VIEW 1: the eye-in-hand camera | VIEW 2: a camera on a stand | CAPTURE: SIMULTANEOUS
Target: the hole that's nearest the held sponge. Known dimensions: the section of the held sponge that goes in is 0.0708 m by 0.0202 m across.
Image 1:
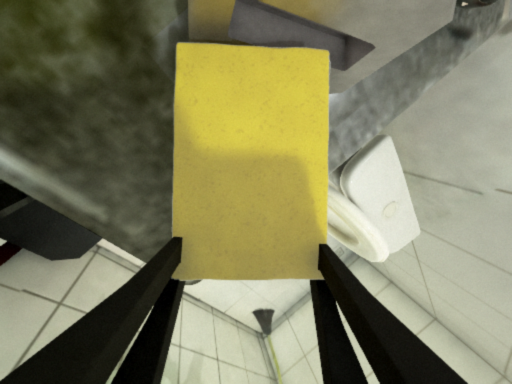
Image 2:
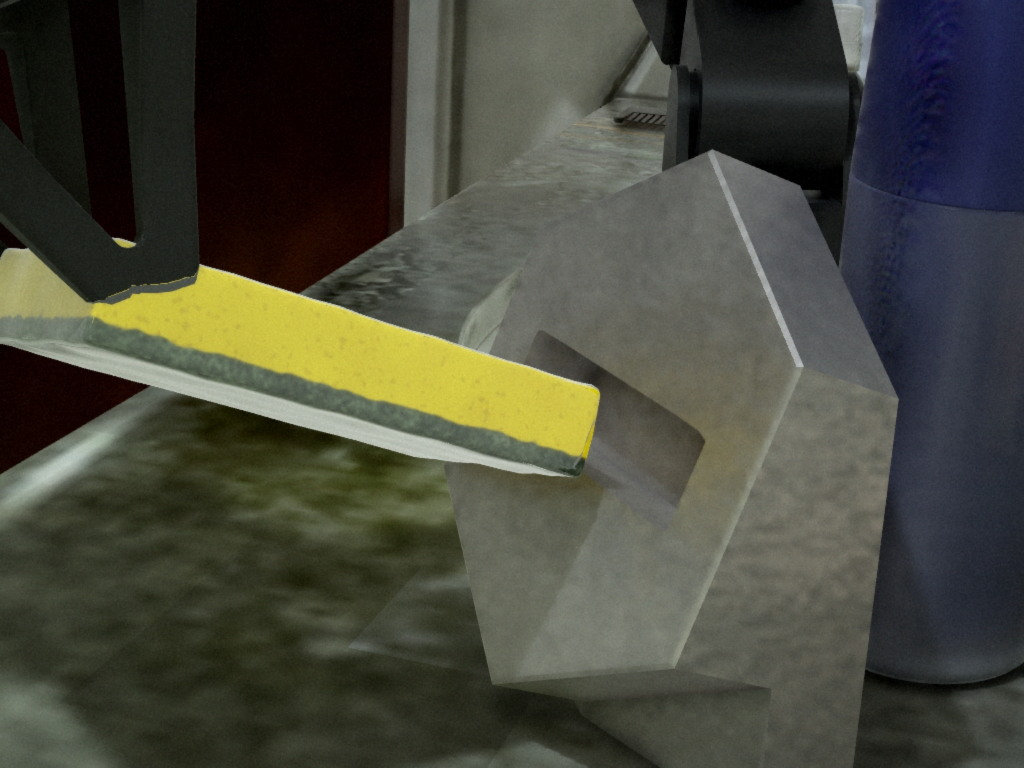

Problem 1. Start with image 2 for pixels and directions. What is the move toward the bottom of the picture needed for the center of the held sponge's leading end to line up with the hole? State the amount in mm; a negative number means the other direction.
-6.0

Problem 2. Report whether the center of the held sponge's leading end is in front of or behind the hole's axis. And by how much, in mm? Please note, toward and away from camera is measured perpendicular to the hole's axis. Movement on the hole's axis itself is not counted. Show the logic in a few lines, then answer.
Image 2: leading end at [506, 426], hole at [597, 423]
Image 1: leading end at [253, 58], hole at [303, 41]
Let g be the gap along the axis, d the offset away from image 2's camera, and s the offset downward in image 2
s ≈ 6.0 mm
In image 2 it looks 18.9 mm out along the axis: 0.83 g + 0.56 d - 0.01 s = 18.9
In image 1 it looks -24.4 mm across the axis (right is positive): -0.93 d - 0.37 s = -24.4
Solving: g = 6.8 mm, d = 23.8 mm
So: Behind, 23.8 mm

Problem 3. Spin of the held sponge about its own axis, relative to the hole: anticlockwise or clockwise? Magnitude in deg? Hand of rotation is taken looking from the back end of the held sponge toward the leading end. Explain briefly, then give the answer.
Across its leading end, its midline runs from [495, 470] to [516, 381]
Matched to the hole, that would run from [489, 467] to [522, 384]
So it's rolled about 17° anticlockwise
So: Anticlockwise, 17 degrees
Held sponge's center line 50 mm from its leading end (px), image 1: [251, 158]
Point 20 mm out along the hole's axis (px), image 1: [303, 82]
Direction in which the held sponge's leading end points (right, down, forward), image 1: [0.02, -1.00, 0.01]
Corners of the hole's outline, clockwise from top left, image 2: [538, 327], [708, 435], [666, 535], [504, 412]
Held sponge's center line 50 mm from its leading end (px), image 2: [304, 368]
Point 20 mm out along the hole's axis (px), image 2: [518, 400]
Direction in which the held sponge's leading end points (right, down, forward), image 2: [0.82, 0.25, 0.52]
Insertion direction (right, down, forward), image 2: [0.82, 0.24, 0.52]
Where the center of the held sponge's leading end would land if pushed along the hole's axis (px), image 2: [530, 433]
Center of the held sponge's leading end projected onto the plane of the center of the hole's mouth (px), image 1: [253, 45]
